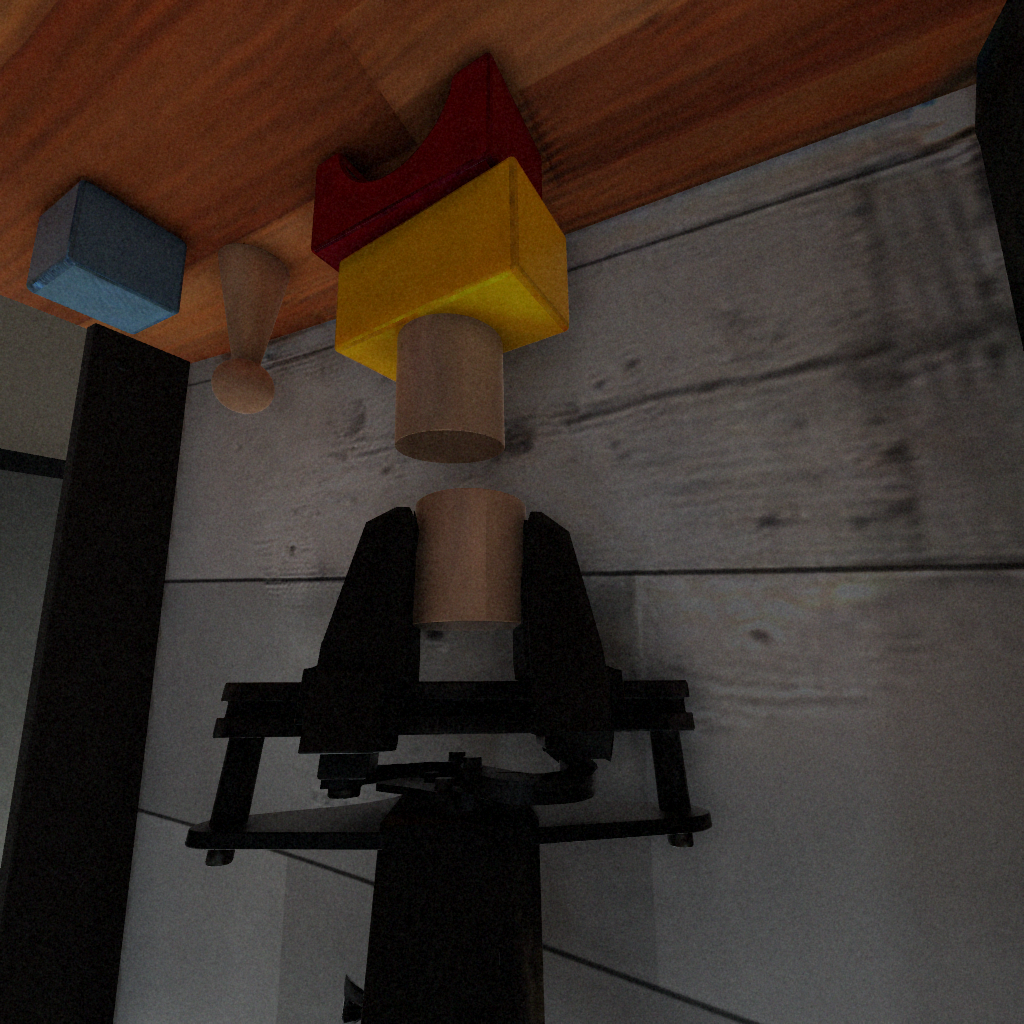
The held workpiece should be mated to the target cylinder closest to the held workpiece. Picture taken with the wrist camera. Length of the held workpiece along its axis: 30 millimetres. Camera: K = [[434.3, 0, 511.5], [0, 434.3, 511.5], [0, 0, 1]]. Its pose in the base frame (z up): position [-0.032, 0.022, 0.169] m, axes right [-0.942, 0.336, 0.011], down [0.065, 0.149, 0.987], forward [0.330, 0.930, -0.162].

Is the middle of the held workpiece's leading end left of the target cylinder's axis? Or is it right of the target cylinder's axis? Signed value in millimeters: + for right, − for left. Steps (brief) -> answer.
Leading end at [471, 508], target cylinder at [450, 449]
Gap along the axis ≈ 15.3 mm
Pushed straight on, it lands at [471, 452]
Its miss has a component of 21.0 px right
Scale that way ≈ 3.78 px/mm
Offset = 21.0 / 3.78 = 5.6 mm
=> 5.6

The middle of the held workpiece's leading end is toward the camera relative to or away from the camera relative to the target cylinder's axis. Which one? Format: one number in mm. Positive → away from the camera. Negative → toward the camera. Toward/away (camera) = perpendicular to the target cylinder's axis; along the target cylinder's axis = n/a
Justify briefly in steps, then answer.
Leading end at [471, 508], target cylinder at [450, 449]
Gap along the axis ≈ 15.3 mm
Pushed straight on, it lands at [471, 452]
Its miss has a component of 2.4 px away from the camera
Scale that way ≈ 1.13 px/mm
Offset = 2.4 / 1.13 = 2.1 mm
=> 2.1

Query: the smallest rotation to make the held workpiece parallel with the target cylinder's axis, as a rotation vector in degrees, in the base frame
[-9, 4, 0]

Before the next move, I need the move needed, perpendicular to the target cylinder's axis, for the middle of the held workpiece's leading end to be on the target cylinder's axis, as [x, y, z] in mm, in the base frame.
[4.0, -4.4, 0.0]

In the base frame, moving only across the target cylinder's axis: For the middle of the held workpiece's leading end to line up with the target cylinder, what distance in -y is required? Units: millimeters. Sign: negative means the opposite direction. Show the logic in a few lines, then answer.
Move right ≈ -5.6 mm, along [-0.90, 0.44, 0.00]
Move away from the camera ≈ -2.1 mm, along [0.44, 0.90, 0.00]
y: -5.6 × 0.44 + -2.1 × 0.9 = -4.4 mm
=> 4.4

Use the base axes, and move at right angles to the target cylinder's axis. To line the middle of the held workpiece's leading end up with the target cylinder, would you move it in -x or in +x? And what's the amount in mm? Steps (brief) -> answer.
Move right ≈ -5.6 mm, along [-0.90, 0.44, 0.00]
Move away from the camera ≈ -2.1 mm, along [0.44, 0.90, 0.00]
x: -5.6 × -0.9 + -2.1 × 0.44 = 4.1 mm
=> +x, 4.1 mm

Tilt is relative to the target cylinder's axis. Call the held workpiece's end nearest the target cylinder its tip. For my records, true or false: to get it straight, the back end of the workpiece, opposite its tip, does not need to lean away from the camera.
False

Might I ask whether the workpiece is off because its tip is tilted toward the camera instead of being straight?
No

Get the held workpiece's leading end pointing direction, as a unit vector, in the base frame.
[0.06, 0.16, -0.98]
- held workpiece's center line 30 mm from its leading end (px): [469, 625]
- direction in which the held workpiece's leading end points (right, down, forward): [-0.02, -0.94, 0.33]
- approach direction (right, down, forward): [-0.01, -0.99, 0.16]
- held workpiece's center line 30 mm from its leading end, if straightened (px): [470, 625]
